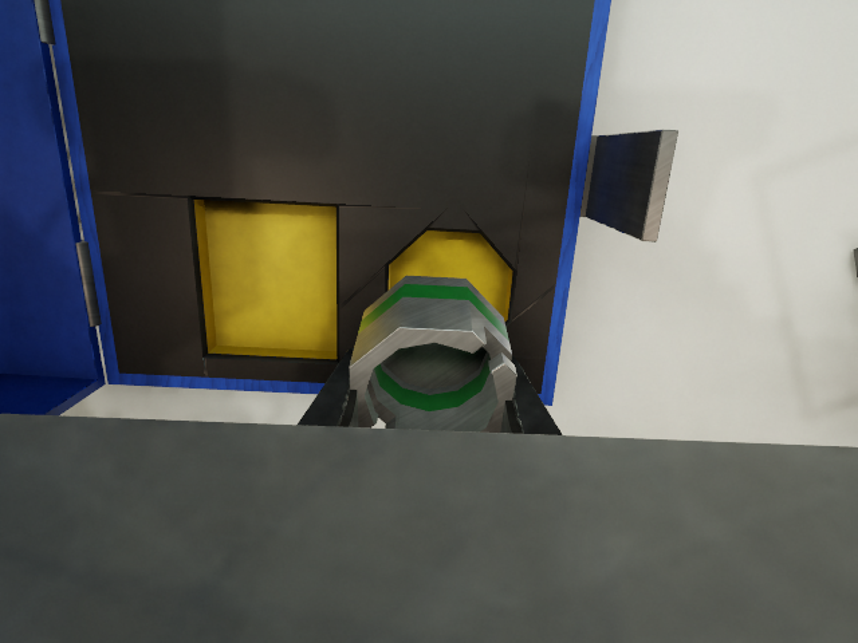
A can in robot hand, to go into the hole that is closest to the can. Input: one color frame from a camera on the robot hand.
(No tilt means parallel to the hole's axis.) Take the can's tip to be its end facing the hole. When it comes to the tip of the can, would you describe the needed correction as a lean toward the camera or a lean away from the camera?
Away
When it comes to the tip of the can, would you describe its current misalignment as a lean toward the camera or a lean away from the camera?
Toward
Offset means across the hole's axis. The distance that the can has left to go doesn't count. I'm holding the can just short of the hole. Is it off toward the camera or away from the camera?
It's off away from the camera.
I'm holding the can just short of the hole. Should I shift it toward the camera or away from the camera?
I should shift it toward the camera.
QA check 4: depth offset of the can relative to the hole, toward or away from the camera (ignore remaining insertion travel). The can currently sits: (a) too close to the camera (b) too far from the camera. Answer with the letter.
b
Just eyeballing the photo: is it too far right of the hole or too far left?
It's too far left.
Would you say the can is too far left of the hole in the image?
Yes
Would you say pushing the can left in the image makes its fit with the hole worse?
Yes
